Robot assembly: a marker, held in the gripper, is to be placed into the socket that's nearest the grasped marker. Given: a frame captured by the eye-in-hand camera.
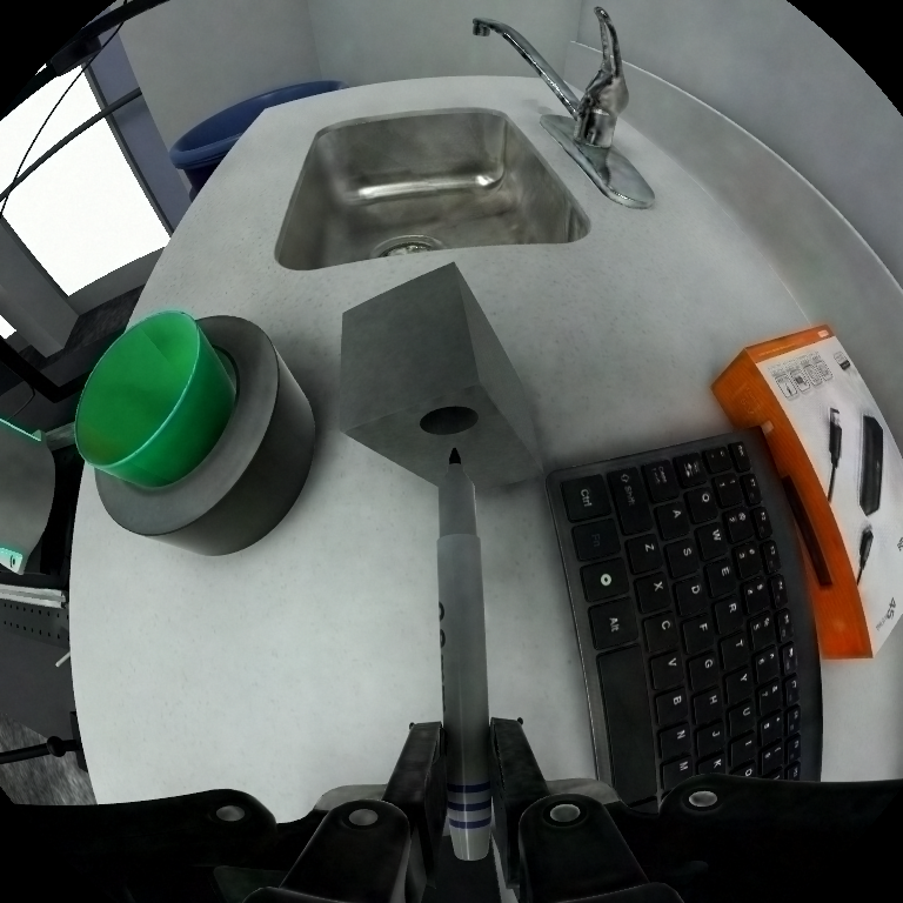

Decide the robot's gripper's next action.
Swing the marker's rear end 5° right and 9° away from the camera, pivoting on its leading end. Shift the marker 9 mm towards the camera. Then push it straight in.
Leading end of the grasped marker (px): (454, 447)
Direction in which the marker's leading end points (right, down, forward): [-0.03, -0.84, 0.54]

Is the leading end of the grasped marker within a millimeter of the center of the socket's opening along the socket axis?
No
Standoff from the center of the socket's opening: 4 mm
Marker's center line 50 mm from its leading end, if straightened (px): (478, 615)
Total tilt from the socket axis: 11°
